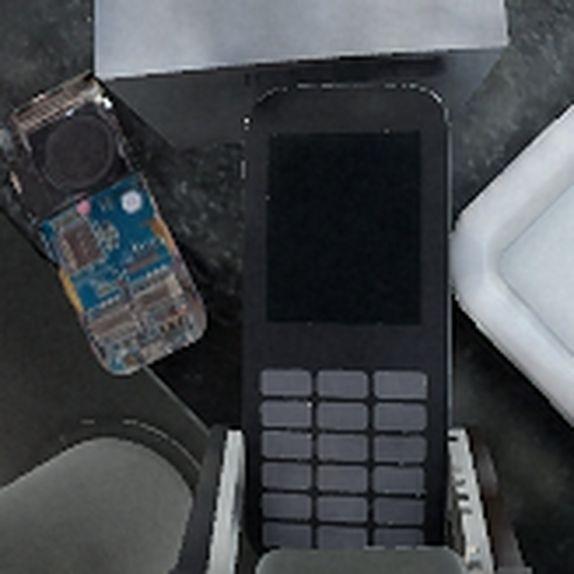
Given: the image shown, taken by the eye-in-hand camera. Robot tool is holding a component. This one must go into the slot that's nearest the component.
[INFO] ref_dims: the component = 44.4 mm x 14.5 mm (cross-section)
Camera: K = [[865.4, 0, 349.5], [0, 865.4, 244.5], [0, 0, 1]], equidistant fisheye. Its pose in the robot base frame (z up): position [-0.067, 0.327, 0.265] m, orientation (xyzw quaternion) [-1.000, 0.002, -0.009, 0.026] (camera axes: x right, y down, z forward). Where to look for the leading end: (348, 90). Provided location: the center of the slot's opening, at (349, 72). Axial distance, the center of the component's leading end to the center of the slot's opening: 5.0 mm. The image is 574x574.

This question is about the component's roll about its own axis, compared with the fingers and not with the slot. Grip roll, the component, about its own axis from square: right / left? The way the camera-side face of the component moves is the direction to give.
Left
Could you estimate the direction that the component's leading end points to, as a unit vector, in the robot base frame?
[0.01, 1.00, 0.00]
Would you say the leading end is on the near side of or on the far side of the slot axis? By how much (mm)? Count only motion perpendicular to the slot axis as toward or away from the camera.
Can't tell exactly from this view: somewhere between 8.0 mm to the near side and 6.0 mm to the far side. I'd look again from closer, or from another side.
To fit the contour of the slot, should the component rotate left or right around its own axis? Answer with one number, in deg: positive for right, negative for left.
8
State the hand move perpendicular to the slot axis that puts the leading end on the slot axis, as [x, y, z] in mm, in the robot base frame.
[0.6, 0.0, -3.6]
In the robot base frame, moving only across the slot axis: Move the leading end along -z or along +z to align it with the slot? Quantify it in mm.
Unclear from this view: probably between 15.0 mm -z and 2.0 mm -z. A closer look or another angle would help.
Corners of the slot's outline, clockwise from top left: (240, 71), (458, 55), (448, 75), (248, 90)
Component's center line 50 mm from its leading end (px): (347, 321)
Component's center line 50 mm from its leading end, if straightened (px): (367, 320)
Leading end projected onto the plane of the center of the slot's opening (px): (346, 68)
